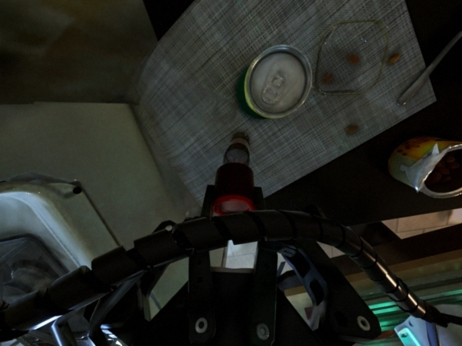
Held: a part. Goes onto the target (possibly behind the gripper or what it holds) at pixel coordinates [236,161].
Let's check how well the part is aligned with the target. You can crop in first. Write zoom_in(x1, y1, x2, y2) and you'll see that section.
zoom_in(170, 120, 280, 230)
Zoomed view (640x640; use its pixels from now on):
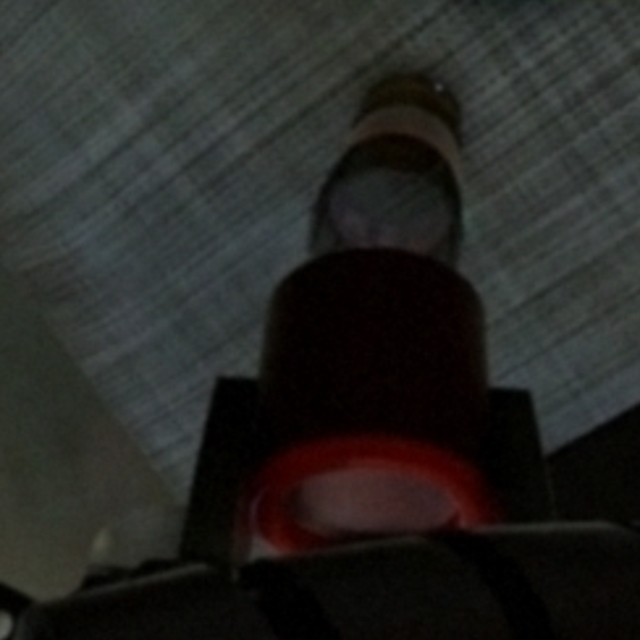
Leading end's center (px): (375, 325)
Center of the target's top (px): (384, 244)
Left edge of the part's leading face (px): (262, 316)
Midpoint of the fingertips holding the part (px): (373, 424)
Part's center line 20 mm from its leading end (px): (373, 419)
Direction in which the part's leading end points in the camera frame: [0.02, -0.74, 0.67]
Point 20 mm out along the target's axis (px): (378, 276)
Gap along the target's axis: 38.3 mm
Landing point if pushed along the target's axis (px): (386, 254)
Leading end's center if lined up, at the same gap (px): (372, 313)
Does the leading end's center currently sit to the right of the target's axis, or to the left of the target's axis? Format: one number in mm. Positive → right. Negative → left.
+0.8
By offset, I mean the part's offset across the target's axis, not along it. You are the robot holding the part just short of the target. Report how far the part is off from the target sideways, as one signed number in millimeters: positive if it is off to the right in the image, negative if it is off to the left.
+0.8 mm
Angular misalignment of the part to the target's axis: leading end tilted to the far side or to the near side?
Near side
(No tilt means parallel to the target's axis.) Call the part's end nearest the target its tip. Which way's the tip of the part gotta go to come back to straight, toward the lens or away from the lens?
Away
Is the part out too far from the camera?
Yes
